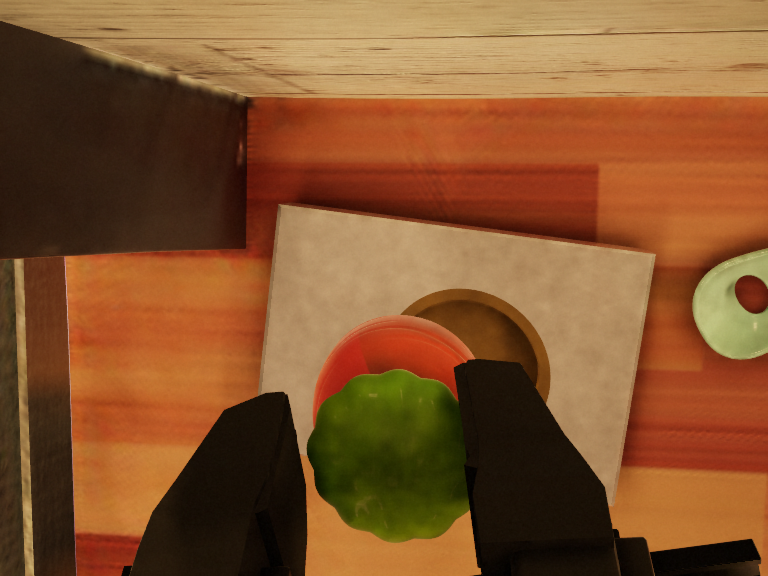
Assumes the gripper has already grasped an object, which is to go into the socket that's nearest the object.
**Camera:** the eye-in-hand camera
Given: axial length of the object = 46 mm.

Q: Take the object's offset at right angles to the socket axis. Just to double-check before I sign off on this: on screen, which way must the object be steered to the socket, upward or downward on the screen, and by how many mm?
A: Downward, 7 mm

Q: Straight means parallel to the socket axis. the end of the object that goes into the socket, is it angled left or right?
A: left

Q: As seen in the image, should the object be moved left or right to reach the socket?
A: Right

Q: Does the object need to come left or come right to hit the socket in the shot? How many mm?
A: Right, 11 mm
